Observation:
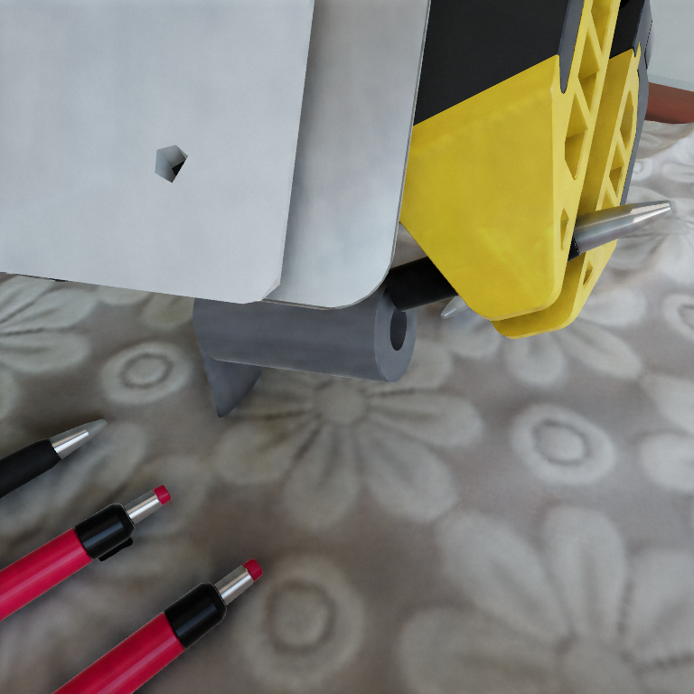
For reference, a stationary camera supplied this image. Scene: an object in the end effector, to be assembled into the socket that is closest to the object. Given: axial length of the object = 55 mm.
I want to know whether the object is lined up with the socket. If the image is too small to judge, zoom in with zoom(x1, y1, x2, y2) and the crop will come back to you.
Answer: zoom(250, 160, 470, 380)
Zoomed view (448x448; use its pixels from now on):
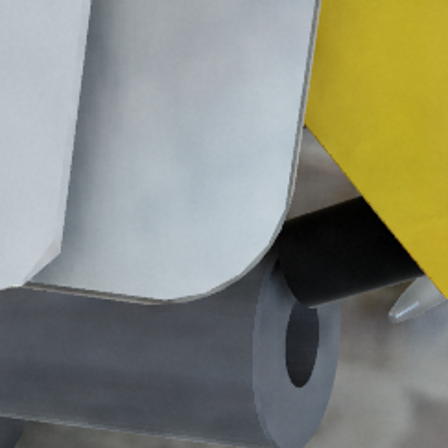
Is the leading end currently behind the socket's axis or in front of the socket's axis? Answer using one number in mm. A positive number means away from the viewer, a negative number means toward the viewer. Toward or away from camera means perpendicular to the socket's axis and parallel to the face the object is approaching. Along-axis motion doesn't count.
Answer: -7.9
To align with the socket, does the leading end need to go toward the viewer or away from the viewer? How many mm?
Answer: away, 7.9 mm
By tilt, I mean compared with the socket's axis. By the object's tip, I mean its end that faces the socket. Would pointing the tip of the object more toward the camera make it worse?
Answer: No
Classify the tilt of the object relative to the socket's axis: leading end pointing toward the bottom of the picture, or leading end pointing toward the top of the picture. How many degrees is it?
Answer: down, 17 deg
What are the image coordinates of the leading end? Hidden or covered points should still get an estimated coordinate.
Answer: (301, 263)
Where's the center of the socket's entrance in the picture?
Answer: (303, 340)
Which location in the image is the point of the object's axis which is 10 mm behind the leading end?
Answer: (380, 239)
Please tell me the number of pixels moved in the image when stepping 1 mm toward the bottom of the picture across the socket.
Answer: 8.0
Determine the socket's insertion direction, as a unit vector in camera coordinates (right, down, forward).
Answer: [-0.89, -0.09, 0.45]
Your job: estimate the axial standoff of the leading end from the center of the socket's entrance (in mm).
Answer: 2.2 mm
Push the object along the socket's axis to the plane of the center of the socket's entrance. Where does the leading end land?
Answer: (284, 263)
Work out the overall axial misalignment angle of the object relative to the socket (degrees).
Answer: 18 deg
